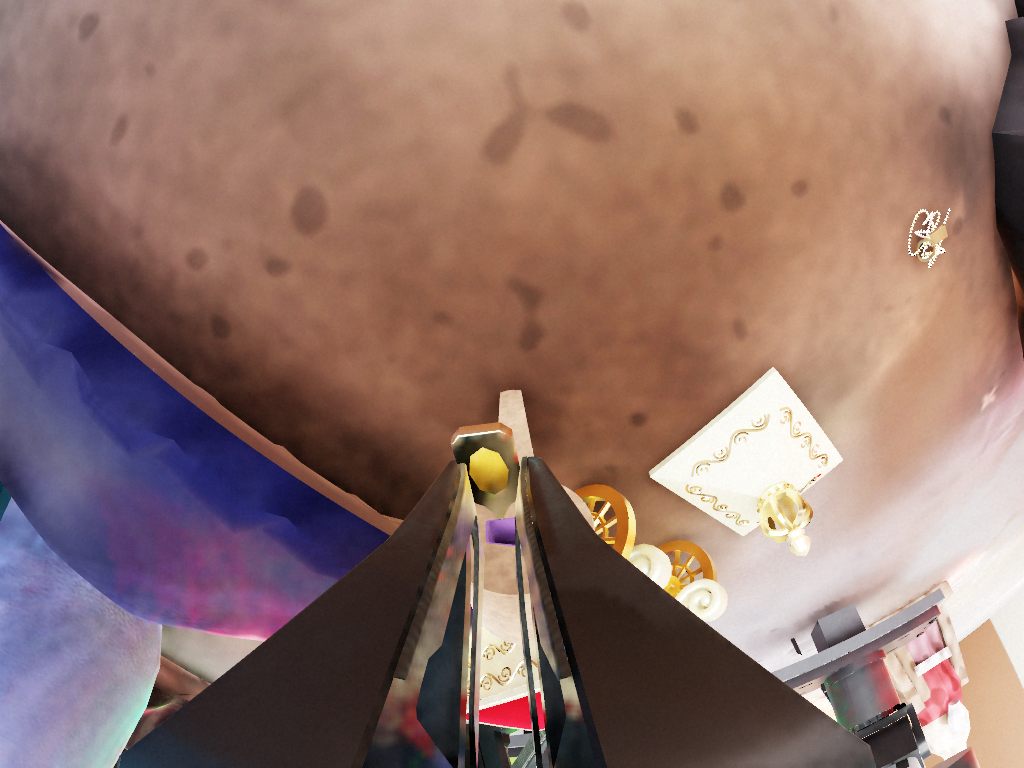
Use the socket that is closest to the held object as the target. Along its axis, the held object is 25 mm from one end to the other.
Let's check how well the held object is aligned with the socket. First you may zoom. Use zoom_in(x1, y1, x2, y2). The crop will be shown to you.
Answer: zoom_in(340, 380, 620, 660)
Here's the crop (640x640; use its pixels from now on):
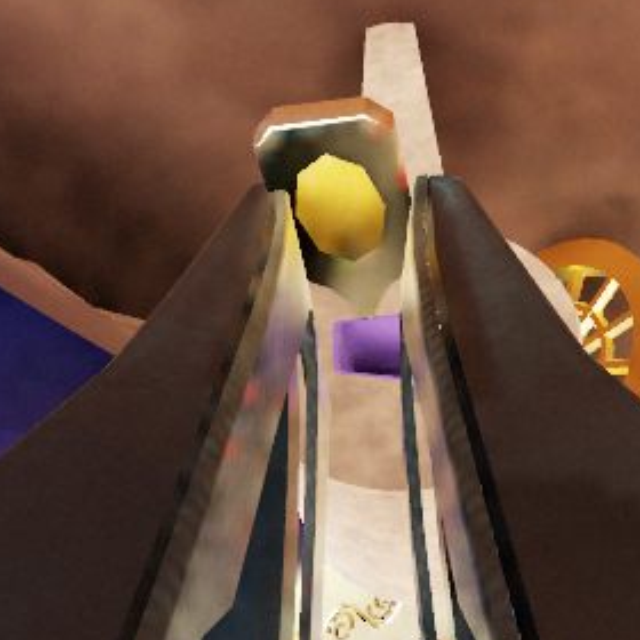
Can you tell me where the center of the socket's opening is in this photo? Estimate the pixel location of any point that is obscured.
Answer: (411, 345)
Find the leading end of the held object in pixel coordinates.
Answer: (371, 311)
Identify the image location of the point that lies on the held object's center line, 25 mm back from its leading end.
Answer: (319, 110)
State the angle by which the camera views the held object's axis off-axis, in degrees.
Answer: 43.3°
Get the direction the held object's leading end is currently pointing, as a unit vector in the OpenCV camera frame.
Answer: [0.16, 0.84, 0.51]
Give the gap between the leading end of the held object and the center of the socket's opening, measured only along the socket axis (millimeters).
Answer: 23.4 mm
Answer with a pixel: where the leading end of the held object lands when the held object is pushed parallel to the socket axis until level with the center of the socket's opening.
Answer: (401, 434)
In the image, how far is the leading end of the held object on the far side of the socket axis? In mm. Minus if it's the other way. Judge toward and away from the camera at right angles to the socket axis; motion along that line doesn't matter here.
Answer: -12.3
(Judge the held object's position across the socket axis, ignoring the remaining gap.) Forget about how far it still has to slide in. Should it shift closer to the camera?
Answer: No
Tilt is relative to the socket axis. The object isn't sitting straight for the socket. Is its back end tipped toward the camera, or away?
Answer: Away
